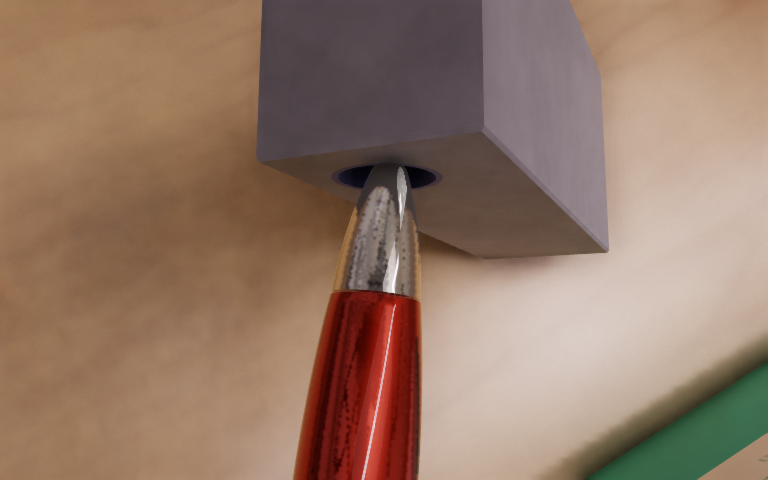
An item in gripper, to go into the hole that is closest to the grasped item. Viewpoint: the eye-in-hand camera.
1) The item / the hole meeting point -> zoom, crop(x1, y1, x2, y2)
crop(140, 0, 610, 470)
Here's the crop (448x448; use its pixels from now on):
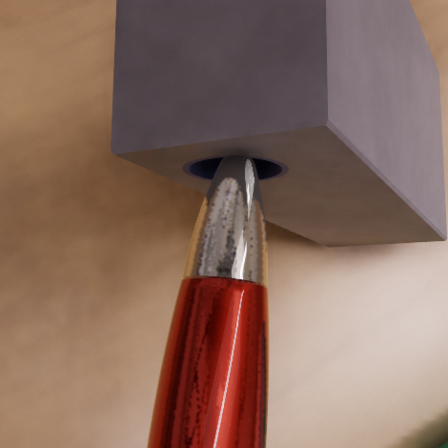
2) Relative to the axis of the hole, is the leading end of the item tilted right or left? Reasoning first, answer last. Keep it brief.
Leading end at (238, 158)
20 mm back along its center line: (221, 326)
If it were straight, that would be at (237, 327)
The difference has a component of 16.2 px left
At about 8.76 px/mm, that's 16.2 / 8.76 = 1.8 mm
Its rear end leans asin(1.8 / 20) = 5° that way, so its leading end points right
Answer: Right
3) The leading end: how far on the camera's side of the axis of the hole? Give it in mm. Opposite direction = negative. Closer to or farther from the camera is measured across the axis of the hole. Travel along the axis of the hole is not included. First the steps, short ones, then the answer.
Leading end at (238, 158), hole at (235, 170)
Gap along the axis ≈ 0.5 mm
Pushed straight in, it lands at (238, 154)
Its miss has a component of 15.5 px towards the camera
Scale that way ≈ 2.12 px/mm
Offset = 15.5 / 2.12 = 7.3 mm
Answer: 7.3
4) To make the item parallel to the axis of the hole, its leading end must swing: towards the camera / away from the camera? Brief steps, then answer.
If it were straight, the item would be seen about 74° from end-on
It's seen about 72° from end-on
Its rear end leans 74 - 72 = 2° towards the camera, so its leading end points away from the camera
Answer: Towards
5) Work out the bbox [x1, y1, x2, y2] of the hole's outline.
[188, 157, 281, 181]
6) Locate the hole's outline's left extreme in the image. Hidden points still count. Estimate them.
(188, 169)
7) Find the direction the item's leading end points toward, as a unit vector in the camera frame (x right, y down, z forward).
[0.10, -0.97, 0.20]
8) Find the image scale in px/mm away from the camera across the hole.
2.0
